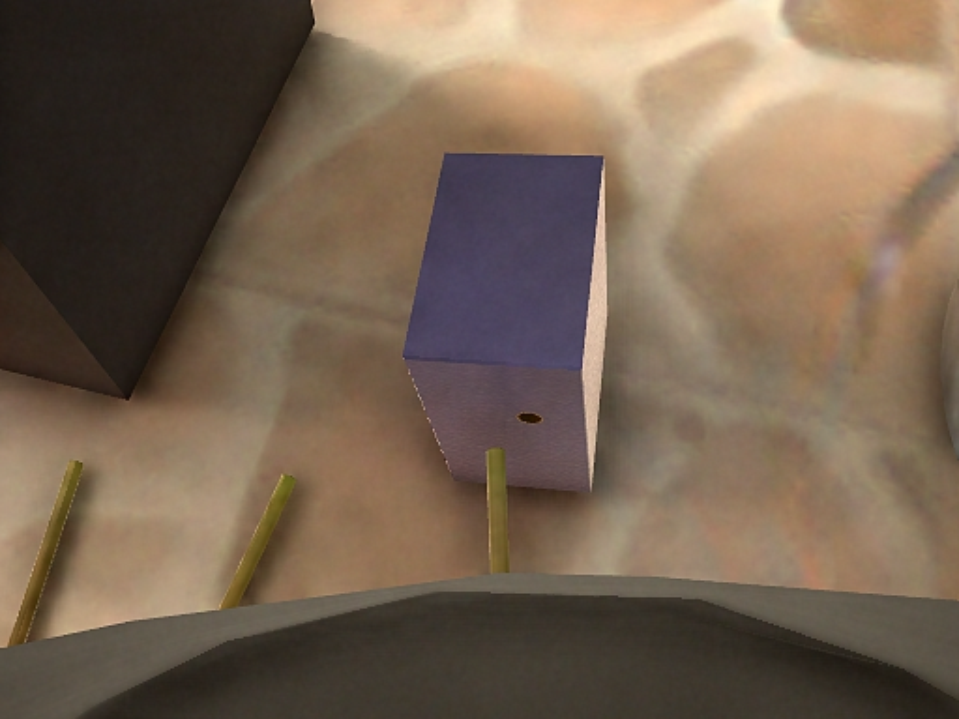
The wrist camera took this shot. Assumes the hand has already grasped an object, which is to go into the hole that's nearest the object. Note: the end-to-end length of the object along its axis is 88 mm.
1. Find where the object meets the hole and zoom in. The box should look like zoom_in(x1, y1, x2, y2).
zoom_in(410, 390, 610, 590)
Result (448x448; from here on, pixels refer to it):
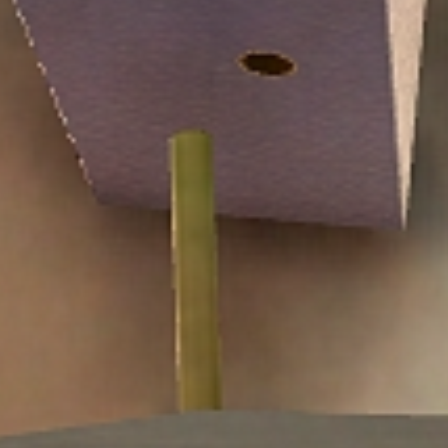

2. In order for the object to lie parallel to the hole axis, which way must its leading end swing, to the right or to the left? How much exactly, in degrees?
right, 8.9°

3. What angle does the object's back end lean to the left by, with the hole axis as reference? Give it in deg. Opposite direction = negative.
-8.9

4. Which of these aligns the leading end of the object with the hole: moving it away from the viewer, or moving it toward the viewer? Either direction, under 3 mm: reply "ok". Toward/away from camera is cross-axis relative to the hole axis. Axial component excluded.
toward

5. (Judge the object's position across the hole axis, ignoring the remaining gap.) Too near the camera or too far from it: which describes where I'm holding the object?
Too far from it.

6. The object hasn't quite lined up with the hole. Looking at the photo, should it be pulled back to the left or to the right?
It should be pulled back to the right.

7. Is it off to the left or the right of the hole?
left

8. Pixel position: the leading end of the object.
[191, 137]

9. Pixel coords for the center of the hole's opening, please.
[267, 64]

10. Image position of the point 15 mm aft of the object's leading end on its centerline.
[195, 295]

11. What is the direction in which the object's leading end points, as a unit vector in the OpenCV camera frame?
[-0.01, -0.88, 0.47]

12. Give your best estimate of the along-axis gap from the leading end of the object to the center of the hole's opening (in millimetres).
6 mm

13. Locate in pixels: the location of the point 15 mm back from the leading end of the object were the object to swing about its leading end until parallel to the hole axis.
[168, 294]

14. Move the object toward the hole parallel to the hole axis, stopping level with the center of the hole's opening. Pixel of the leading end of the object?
[199, 78]
